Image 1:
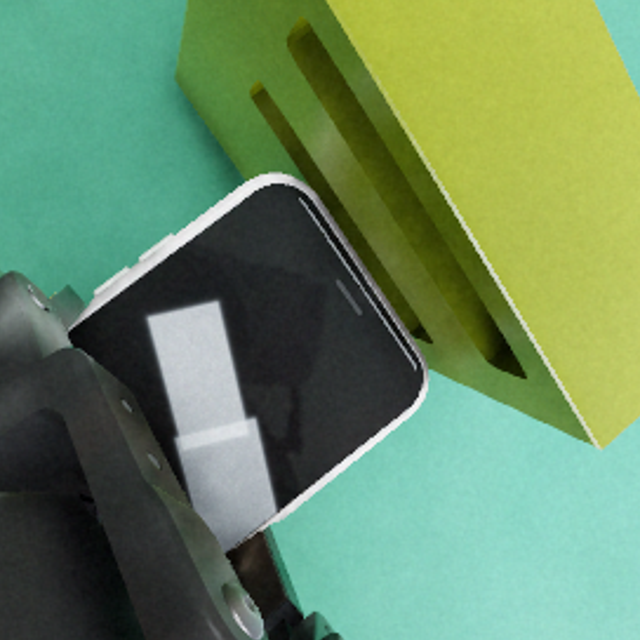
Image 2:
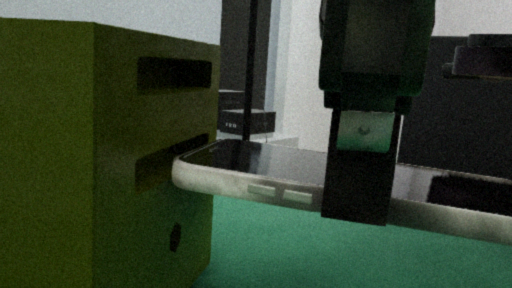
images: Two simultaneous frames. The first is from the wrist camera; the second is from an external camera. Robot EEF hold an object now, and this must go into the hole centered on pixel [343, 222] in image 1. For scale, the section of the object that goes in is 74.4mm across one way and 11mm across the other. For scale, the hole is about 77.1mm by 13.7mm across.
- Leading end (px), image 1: (367, 275)
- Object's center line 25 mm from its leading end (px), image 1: (290, 334)
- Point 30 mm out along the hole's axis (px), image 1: (248, 296)
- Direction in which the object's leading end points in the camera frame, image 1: [0.79, -0.60, 0.06]
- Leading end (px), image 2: (195, 157)
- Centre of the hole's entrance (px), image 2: (178, 159)
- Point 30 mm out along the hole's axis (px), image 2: (248, 166)
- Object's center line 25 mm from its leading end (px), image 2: (249, 166)
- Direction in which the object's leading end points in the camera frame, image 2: [-0.97, -0.15, 0.20]
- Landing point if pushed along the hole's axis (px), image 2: (191, 157)
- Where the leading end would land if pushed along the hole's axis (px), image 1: (373, 270)
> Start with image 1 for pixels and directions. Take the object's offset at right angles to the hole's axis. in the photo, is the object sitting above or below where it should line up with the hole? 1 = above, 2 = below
2
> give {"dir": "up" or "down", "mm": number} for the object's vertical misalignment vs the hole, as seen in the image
{"dir": "down", "mm": 14}
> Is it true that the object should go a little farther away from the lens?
No
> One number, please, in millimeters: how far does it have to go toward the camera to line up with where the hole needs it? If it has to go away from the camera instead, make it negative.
+6 mm
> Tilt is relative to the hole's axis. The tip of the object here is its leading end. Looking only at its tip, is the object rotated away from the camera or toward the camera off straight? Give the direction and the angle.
Toward the camera, 3°
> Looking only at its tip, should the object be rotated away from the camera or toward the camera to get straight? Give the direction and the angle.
Away from the camera, 3°
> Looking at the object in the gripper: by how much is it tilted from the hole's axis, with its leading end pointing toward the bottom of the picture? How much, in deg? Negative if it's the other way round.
1
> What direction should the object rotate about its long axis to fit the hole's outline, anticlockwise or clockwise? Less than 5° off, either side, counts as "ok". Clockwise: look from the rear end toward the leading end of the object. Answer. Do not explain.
ok
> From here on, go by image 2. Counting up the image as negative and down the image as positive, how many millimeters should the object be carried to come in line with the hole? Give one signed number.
+1 mm
